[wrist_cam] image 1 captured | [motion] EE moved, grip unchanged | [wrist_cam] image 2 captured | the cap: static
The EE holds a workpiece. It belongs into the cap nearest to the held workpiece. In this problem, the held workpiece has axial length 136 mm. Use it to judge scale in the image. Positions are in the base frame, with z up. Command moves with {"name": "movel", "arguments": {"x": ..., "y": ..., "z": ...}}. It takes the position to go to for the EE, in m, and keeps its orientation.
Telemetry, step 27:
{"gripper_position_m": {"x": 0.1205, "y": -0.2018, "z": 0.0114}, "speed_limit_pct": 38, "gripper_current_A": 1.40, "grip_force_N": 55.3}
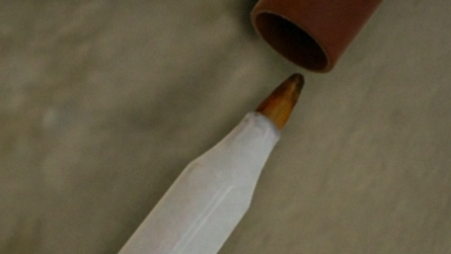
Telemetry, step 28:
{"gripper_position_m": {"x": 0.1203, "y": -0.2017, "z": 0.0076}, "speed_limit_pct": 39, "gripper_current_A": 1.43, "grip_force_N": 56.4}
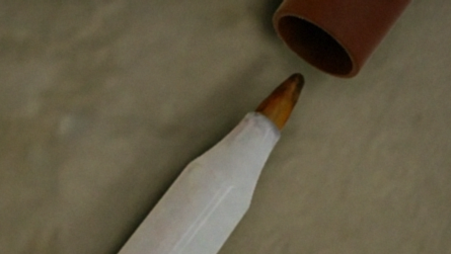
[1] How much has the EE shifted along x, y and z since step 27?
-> {"x": -0.0002, "y": 0.0001, "z": -0.0038}
